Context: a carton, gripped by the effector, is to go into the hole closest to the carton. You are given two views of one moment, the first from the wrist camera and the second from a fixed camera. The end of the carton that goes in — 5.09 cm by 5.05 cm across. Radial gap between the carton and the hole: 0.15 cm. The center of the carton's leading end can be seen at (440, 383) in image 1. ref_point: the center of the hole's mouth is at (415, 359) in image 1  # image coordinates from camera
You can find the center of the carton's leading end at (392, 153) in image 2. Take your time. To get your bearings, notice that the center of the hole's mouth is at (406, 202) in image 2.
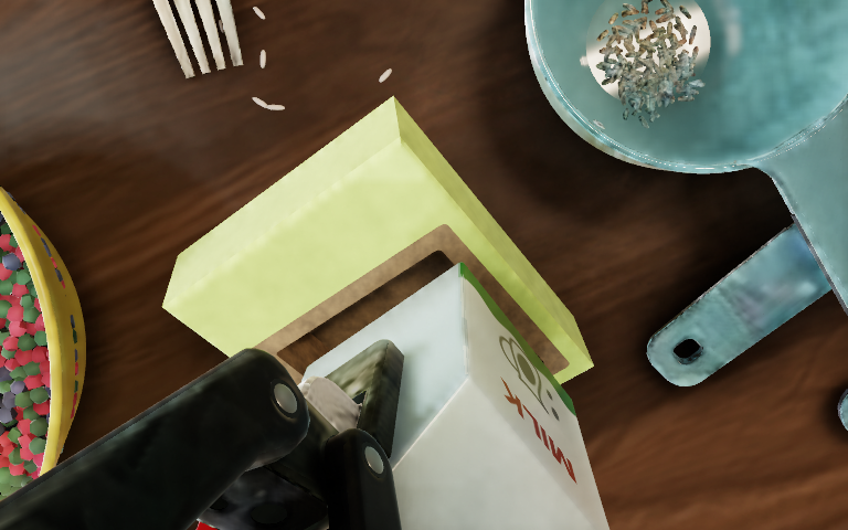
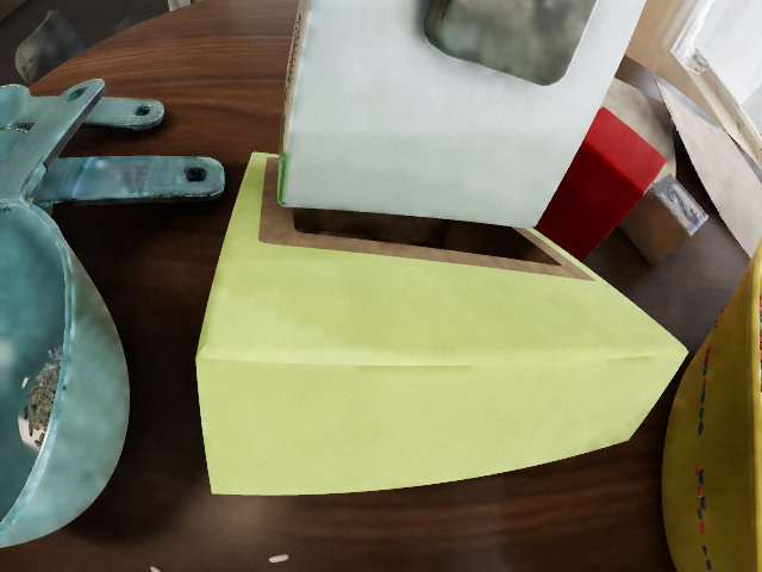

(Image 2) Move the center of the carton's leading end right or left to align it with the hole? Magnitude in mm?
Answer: right, 5.7 mm
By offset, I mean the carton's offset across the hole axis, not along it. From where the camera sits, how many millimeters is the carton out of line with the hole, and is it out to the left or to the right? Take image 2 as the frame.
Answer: 5.7 mm, to the left
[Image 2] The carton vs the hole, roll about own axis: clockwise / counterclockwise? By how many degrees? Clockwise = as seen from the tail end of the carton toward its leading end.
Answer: counterclockwise, 1°
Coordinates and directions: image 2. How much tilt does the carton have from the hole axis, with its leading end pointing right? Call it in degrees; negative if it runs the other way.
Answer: -2
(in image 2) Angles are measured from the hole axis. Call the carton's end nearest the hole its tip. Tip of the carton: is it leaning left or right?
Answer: Left.
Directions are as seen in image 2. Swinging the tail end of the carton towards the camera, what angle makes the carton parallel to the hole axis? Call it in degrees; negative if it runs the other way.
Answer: -17
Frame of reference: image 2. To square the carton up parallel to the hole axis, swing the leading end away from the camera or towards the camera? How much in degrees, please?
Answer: towards, 17°
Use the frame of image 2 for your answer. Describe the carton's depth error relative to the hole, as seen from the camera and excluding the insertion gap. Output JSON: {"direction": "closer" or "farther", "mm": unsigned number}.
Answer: {"direction": "farther", "mm": 0.9}
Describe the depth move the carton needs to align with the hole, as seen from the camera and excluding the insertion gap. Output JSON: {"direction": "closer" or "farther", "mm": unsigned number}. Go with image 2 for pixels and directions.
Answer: {"direction": "closer", "mm": 0.9}
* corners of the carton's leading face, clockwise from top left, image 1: (305, 366), (462, 258), (573, 400), (421, 491)
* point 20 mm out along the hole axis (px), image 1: (422, 415)
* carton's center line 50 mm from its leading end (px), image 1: (439, 517)
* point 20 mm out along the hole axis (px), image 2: (427, 118)
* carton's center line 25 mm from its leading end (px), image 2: (422, 48)
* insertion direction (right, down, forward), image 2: [-0.22, 0.87, 0.44]
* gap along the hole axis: 10.2 mm
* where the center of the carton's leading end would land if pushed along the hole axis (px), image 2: (382, 196)
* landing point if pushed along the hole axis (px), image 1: (436, 356)
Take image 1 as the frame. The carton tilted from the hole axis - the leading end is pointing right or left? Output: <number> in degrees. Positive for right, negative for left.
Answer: 5
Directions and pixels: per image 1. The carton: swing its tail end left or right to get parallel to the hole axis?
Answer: right
